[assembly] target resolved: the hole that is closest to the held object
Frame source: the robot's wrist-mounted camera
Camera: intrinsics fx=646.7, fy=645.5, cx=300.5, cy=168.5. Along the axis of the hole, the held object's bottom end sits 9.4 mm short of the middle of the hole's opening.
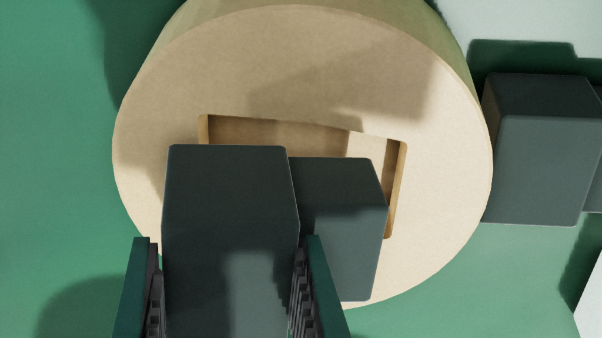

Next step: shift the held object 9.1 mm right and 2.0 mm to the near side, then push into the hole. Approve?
Not yet. Swing the held object's back end 10 degrees left and 3 degrees to the far side, pivoting on its leading end. Turn it 2 degrees counterclockwise, as seen from its back end. Then make that move, and guide it straight in.
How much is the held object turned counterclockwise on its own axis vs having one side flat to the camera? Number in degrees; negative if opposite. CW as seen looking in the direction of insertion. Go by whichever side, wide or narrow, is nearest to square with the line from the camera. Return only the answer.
-9
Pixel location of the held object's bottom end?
(268, 204)
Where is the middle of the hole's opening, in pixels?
(299, 185)
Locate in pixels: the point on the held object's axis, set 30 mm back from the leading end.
(276, 268)
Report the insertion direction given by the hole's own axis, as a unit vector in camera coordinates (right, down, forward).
[0.06, -0.59, 0.81]
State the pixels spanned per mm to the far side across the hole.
2.4
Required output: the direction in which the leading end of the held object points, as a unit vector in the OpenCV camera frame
[-0.12, -0.56, 0.82]
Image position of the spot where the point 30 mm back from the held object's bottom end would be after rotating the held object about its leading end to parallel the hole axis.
(257, 271)
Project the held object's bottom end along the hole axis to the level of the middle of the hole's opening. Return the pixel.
(271, 186)
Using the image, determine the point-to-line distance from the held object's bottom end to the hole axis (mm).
9.3 mm
